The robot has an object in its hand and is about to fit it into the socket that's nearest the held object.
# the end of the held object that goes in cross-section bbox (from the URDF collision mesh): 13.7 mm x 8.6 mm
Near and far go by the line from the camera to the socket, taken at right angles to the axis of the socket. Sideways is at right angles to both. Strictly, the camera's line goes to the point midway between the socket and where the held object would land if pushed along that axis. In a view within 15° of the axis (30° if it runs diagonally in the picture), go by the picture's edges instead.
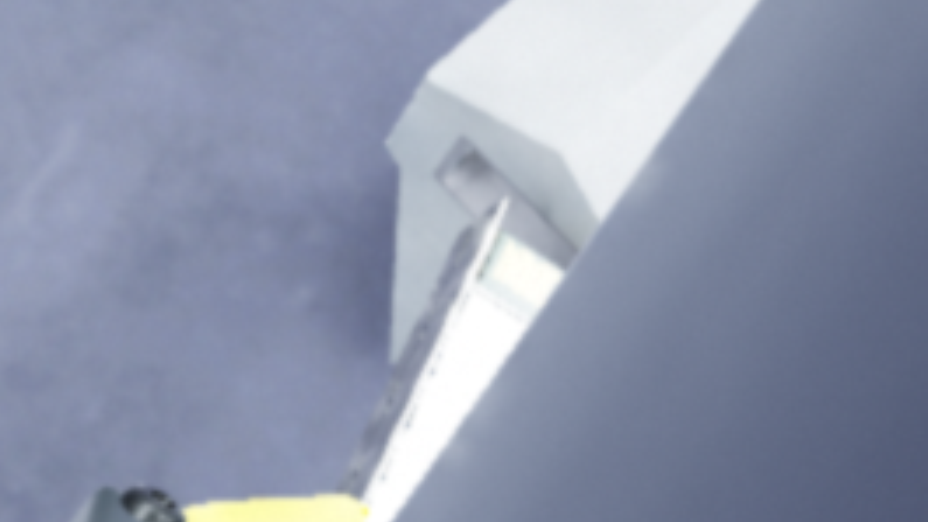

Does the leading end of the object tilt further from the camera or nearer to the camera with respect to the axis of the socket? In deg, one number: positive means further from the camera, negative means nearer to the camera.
10
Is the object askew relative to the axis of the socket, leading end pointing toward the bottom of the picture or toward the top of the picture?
up
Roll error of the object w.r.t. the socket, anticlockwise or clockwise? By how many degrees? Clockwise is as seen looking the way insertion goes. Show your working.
Across its leading end, its midline runs from (483, 206) to (606, 289)
Matched to the socket, that would run from (479, 211) to (611, 285)
So it's rolled about 8° clockwise
Answer: clockwise, 8°
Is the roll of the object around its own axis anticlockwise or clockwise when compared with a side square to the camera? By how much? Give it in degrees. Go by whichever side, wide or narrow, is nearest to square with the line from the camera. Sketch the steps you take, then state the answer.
Across its leading end, its midline runs from (483, 206) to (606, 289)
Square to the camera, that would run from (476, 217) to (615, 279)
So it's rolled about 17° clockwise
Answer: clockwise, 17°
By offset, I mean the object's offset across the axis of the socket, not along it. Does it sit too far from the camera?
No.
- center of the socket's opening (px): (508, 217)
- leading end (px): (545, 248)
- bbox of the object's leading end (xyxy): [462, 188, 631, 305]
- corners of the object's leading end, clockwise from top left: (462, 224), (505, 188), (631, 272), (583, 305)
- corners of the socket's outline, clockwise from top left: (467, 142), (580, 256), (548, 289), (440, 180)
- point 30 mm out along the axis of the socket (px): (286, 426)
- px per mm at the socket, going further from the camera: 4.7
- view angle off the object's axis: 56°
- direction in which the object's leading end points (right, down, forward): [0.38, -0.75, 0.55]
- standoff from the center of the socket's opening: 3.3 mm
